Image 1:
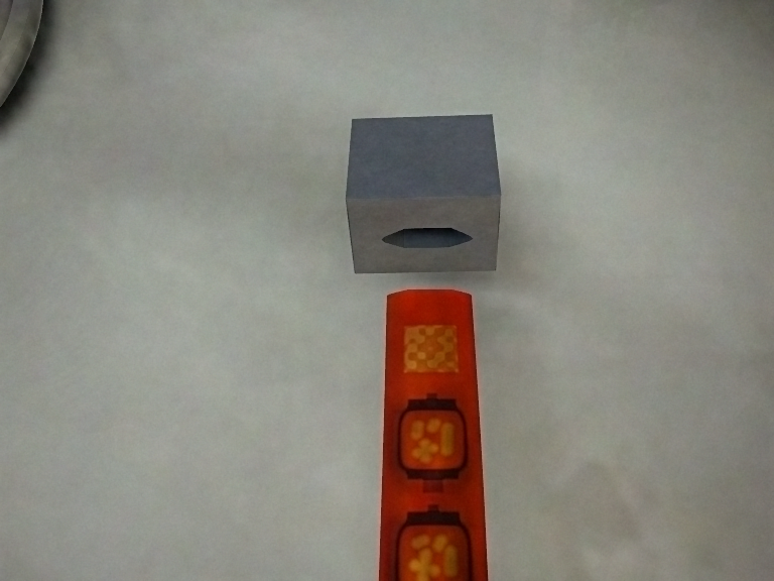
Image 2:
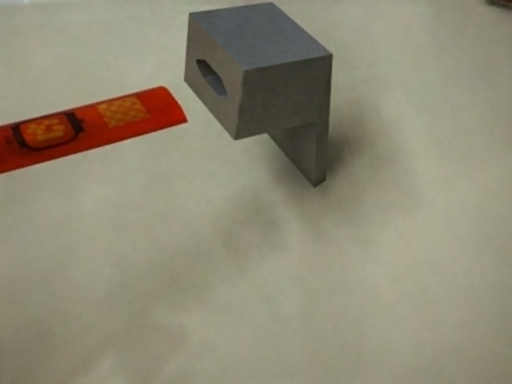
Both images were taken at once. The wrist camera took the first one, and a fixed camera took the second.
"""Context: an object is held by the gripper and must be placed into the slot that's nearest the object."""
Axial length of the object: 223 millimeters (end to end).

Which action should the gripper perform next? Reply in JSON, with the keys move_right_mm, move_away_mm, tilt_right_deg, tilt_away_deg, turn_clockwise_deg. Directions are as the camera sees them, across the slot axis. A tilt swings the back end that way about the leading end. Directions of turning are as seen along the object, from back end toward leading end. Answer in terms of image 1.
{"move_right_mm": -0.2, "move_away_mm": -7.0, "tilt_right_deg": 0, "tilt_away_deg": -4, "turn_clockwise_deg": 0}
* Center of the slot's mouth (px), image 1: (427, 238)
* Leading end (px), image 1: (429, 293)
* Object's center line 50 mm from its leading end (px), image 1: (431, 470)
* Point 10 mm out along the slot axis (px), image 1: (427, 265)
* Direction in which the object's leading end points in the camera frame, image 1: [0.02, -0.79, 0.61]
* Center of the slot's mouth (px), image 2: (211, 77)
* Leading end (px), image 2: (174, 102)
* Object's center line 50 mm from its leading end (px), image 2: (26, 141)
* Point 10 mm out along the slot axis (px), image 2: (185, 82)
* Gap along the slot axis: 13.6 mm
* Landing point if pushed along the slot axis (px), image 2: (210, 95)
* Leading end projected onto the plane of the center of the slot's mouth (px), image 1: (428, 256)
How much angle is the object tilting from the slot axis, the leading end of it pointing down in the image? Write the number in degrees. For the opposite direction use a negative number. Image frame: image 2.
-3
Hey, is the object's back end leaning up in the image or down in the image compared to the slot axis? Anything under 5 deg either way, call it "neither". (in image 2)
neither
